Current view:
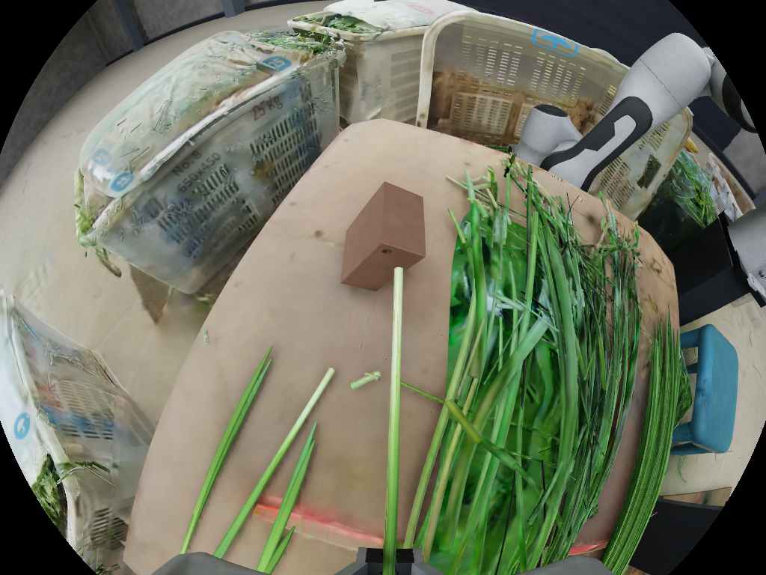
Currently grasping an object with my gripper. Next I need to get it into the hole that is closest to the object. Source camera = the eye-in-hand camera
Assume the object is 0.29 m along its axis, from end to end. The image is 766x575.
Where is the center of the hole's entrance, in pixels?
[386, 251]
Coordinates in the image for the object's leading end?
[398, 267]
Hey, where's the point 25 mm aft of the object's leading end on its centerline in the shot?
[397, 311]
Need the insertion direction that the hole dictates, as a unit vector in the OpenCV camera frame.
[0.04, -0.92, 0.39]
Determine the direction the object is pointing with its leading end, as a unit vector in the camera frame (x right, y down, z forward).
[0.03, -0.96, 0.27]
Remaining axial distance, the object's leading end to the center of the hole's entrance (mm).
10 mm
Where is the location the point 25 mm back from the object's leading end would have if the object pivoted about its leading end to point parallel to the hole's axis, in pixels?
[397, 309]
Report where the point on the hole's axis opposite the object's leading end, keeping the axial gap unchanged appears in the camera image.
[386, 267]
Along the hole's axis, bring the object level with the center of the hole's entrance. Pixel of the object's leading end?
[398, 251]
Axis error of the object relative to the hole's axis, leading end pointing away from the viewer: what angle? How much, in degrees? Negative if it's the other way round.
-7
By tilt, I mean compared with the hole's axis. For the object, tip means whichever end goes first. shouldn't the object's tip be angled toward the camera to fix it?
no
